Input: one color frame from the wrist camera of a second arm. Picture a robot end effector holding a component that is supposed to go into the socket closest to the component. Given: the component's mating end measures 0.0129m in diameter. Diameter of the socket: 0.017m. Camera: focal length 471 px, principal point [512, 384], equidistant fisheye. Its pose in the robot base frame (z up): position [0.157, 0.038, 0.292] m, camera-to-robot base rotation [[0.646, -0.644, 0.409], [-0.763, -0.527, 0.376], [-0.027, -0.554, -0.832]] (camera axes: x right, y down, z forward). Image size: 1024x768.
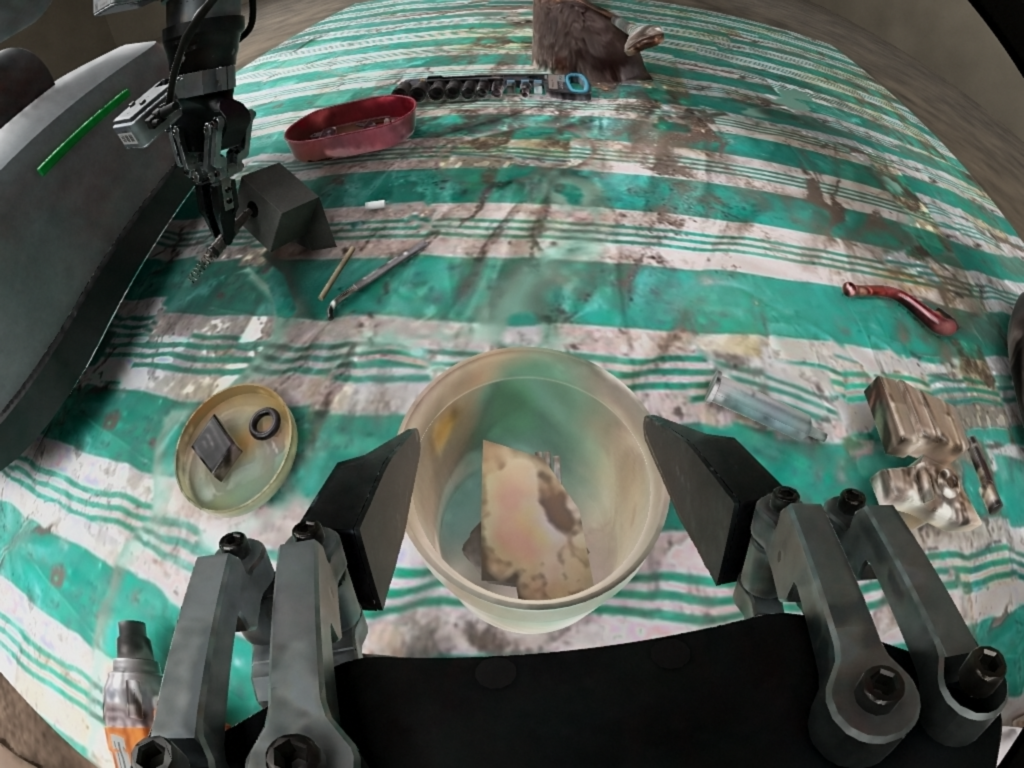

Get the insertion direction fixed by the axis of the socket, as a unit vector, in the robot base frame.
[0.91, 0.28, -0.31]
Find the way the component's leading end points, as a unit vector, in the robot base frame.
[0.95, 0.29, 0.10]
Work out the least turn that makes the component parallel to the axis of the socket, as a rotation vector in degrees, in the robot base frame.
[-7, 22, 0]
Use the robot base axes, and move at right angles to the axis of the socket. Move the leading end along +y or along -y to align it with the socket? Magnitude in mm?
0 mm
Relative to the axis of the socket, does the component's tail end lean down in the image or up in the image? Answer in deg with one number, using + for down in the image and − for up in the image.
22
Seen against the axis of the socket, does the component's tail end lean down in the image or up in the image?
down
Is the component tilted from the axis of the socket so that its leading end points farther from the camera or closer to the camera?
closer
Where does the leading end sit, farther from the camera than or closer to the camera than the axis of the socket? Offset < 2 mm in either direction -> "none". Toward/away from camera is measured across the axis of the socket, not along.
none
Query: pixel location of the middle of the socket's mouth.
[252, 209]
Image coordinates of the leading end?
[249, 210]
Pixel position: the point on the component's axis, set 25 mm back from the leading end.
[233, 229]
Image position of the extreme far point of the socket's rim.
[248, 211]
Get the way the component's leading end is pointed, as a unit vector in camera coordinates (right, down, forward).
[0.39, -0.82, 0.41]
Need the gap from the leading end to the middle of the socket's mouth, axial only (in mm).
3
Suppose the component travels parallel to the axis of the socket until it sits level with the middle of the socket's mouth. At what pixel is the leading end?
[252, 209]
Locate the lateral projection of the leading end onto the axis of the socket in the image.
[250, 210]
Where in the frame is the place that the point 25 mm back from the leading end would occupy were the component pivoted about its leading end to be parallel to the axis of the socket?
[229, 220]
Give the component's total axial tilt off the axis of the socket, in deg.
24
